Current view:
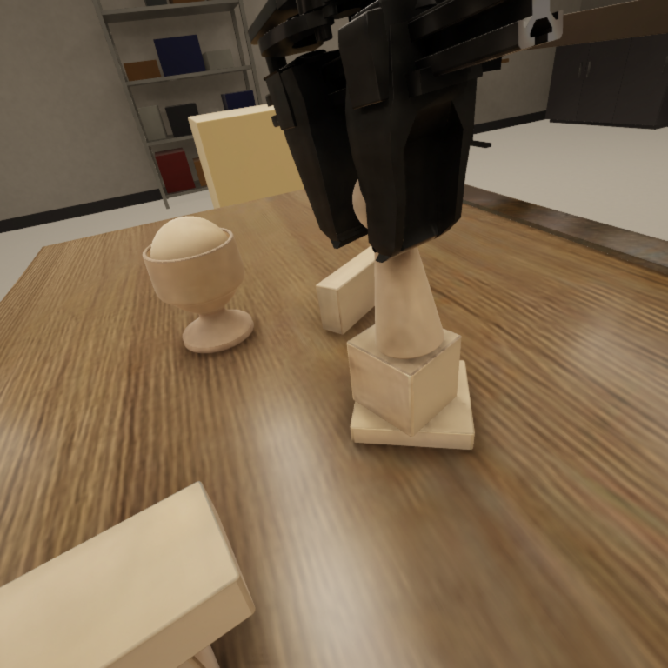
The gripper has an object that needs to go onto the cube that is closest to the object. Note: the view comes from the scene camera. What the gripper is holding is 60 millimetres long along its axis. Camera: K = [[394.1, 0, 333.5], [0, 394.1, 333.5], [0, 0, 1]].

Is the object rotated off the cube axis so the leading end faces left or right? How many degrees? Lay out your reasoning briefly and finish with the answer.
Leading end at (409, 338)
30 mm back along its center line: (397, 261)
If it were straight, that would be at (407, 261)
The difference has a component of 10.6 px left
At about 3.2 px/mm, that's 10.6 / 3.2 = 3.3 mm
Its back end leans asin(3.3 / 30) = 6° that way, so its leading end points right
Final answer: 6° right

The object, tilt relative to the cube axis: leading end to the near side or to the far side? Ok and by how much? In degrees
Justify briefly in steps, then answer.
If it were straight, the object would be seen about 55° from end-on
It's seen about 56° from end-on
Its back end leans 56 - 55 = 1° to the far side, so its leading end points to the near side
Final answer: 1° to the near side

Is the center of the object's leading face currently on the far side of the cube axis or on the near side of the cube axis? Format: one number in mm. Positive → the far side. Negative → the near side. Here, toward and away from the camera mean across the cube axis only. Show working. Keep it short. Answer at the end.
Leading end at (409, 338), cube at (402, 338)
Gap along the axis ≈ 1.7 mm
Pushed straight on, it lands at (409, 342)
Its miss has a component of 4.3 px to the near side
Scale that way ≈ 1.6 px/mm
Offset = 4.3 / 1.6 = 2.7 mm
Final answer: -2.7
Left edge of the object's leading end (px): (375, 342)
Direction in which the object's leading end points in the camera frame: [0.23, 0.82, 0.52]
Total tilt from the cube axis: 6°
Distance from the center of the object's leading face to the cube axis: 3.5 mm
